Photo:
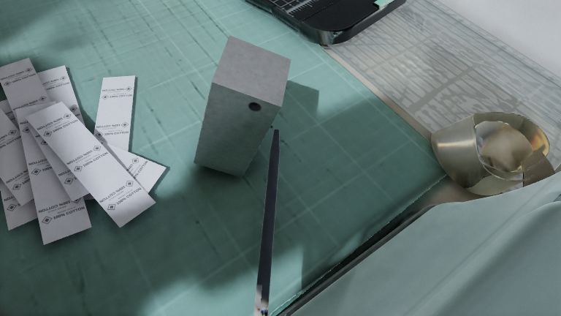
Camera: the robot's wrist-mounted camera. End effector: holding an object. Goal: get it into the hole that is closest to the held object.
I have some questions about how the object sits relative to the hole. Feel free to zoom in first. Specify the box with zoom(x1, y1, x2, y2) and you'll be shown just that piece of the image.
zoom(220, 70, 340, 190)
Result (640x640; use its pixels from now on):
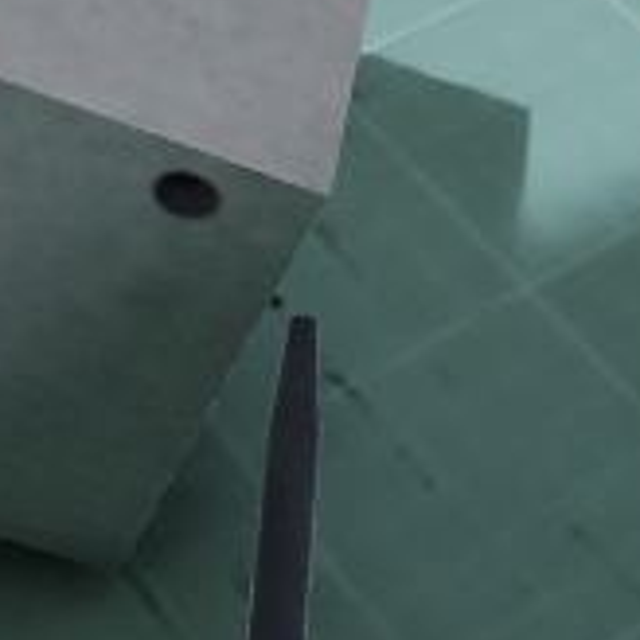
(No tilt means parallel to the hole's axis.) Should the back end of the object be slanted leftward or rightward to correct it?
It should be slanted leftward.
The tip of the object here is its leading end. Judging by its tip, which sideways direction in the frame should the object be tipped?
Right
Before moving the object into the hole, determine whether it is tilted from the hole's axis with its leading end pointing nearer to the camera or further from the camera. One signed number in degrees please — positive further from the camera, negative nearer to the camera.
-1
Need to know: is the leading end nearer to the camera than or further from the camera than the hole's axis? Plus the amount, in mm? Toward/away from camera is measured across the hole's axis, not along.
further, 3.4 mm
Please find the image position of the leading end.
(303, 323)
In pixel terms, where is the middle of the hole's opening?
(186, 195)
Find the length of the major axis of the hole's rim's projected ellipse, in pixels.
67 px
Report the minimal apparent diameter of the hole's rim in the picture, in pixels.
43 px
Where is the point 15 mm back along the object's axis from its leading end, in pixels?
(290, 469)
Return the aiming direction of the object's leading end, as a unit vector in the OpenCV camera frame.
[0.06, -0.85, 0.52]
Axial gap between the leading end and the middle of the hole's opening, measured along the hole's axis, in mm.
8.2 mm
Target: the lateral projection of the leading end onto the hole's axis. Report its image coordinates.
(167, 266)
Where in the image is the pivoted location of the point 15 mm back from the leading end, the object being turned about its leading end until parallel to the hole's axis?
(274, 465)
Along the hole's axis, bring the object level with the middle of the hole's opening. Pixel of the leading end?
(317, 252)
